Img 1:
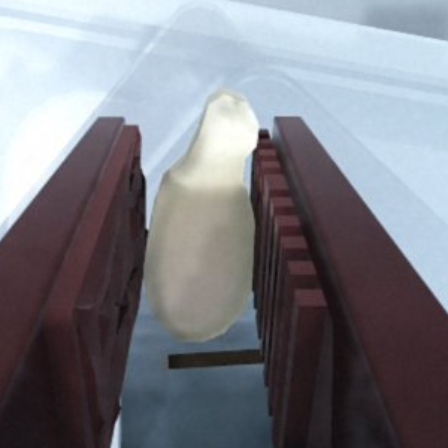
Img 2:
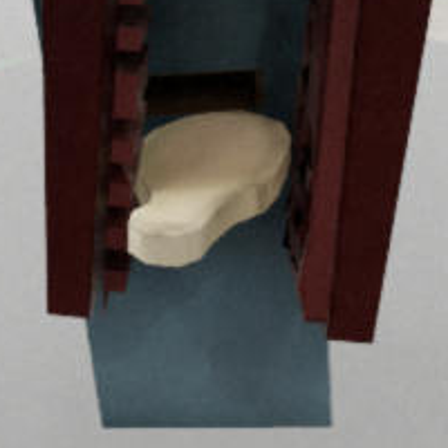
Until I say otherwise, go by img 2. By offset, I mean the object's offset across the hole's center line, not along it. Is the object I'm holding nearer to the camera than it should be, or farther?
It's farther than it should be.

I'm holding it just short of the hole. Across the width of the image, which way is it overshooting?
To the right.

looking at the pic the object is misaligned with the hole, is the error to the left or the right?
to the right

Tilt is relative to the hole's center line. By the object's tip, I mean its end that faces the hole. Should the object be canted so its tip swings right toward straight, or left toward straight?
Left

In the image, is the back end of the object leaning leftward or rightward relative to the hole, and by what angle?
Leftward, 7°

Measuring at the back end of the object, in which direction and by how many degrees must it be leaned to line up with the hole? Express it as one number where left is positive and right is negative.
-7°

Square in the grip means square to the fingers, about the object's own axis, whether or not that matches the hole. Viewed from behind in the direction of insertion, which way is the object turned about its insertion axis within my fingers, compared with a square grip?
Anticlockwise

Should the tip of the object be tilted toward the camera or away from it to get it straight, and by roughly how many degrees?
Toward the camera, 10°

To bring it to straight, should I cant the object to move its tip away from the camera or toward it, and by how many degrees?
Tip toward the camera, 10°

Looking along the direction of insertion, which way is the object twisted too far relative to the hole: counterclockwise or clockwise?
counterclockwise

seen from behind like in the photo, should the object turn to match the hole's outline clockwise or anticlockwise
clockwise
